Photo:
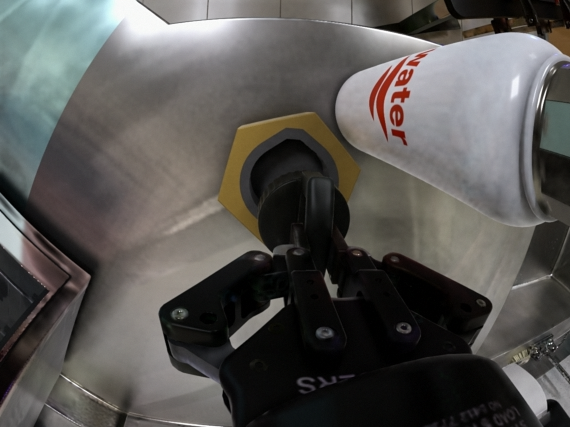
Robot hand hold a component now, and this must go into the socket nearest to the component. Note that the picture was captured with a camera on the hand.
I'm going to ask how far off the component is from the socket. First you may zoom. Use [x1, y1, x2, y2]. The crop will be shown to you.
[150, 120, 380, 350]
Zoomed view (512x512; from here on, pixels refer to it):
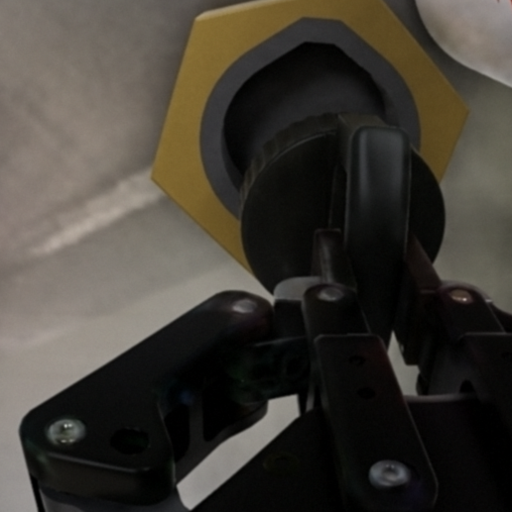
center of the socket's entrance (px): (311, 142)
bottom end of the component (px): (336, 206)
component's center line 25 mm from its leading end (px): (347, 235)
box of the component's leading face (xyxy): [239, 111, 429, 290]
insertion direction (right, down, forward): [-0.08, -0.37, 0.93]
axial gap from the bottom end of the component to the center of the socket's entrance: 27.2 mm
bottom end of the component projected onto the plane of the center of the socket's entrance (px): (327, 181)

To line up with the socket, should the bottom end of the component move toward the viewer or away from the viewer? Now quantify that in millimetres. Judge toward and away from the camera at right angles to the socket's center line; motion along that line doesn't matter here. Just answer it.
17.2 mm toward

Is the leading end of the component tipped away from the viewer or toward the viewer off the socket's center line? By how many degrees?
0.2° toward
